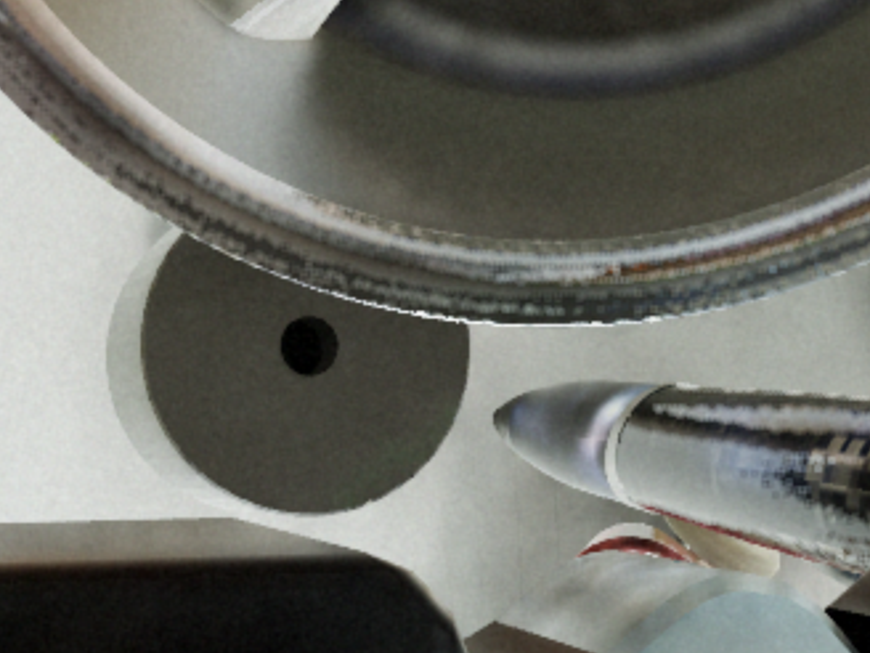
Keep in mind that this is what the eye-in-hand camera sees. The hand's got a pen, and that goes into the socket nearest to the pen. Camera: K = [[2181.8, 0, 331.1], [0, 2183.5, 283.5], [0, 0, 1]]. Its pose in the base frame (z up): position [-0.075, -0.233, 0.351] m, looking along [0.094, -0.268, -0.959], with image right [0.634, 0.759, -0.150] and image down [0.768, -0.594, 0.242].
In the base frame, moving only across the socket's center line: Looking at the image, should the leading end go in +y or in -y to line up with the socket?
+y
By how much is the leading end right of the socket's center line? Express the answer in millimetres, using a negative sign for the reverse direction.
+4.9
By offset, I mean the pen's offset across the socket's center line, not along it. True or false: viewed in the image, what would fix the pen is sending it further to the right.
False
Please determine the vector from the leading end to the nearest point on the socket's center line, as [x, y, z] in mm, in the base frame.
[-12.7, 3.9, -2.2]
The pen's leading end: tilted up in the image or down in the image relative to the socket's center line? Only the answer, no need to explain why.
Up
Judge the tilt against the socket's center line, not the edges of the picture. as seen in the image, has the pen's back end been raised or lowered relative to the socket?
it's been lowered.
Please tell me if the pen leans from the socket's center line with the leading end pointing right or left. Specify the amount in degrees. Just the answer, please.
Right, 2°
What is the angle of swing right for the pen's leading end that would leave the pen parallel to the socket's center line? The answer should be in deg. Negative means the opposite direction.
-2
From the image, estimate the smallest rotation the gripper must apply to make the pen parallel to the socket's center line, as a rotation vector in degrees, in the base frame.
[-4, -2, 1]
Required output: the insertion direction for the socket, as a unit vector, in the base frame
[0.00, -0.49, -0.87]
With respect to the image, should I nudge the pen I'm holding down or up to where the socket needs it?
up
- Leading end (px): (505,419)
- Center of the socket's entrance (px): (309,345)
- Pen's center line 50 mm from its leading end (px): (664,448)
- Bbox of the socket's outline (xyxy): [280, 316, 338, 375]
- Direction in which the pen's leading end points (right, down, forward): [-0.21, 0.01, 0.98]
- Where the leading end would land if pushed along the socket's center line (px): (341,431)
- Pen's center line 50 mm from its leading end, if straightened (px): (680,406)
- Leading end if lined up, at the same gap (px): (464,308)
